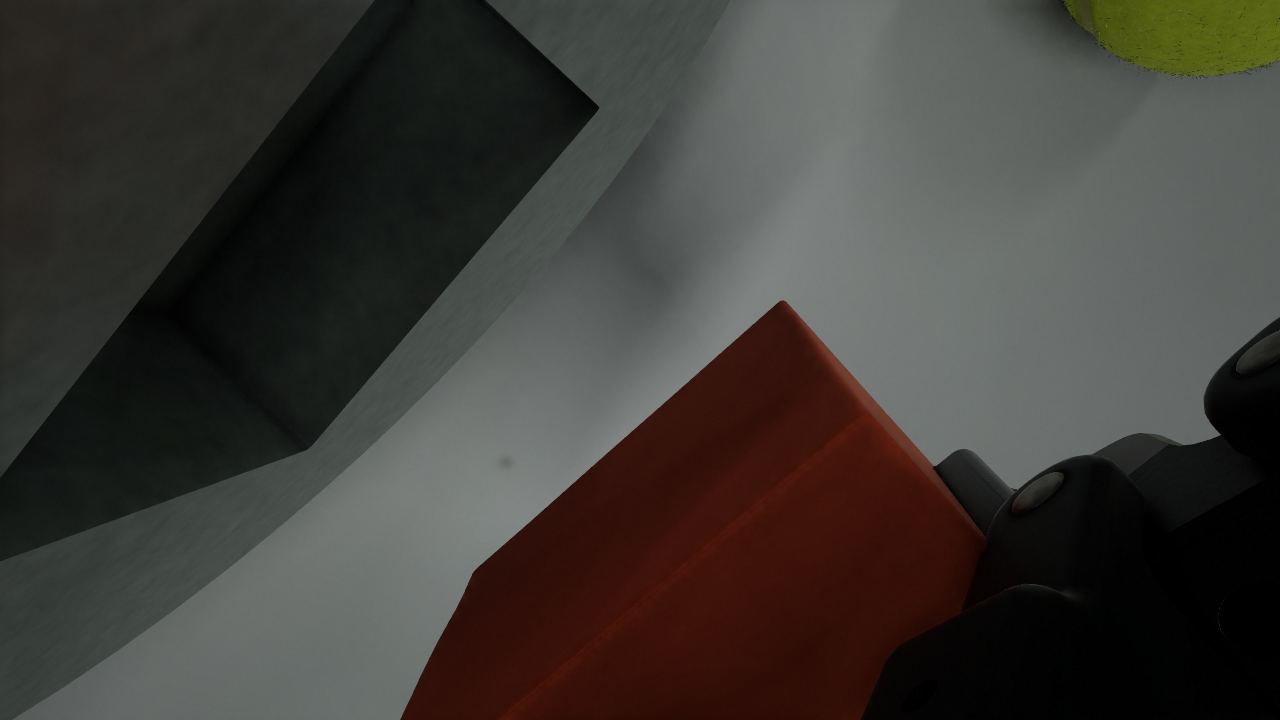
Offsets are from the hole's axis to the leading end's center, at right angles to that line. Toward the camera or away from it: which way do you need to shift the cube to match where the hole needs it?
Toward
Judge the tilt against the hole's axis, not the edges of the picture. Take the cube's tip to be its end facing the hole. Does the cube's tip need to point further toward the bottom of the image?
Yes
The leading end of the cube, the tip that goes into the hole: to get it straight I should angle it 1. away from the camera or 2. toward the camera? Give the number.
1
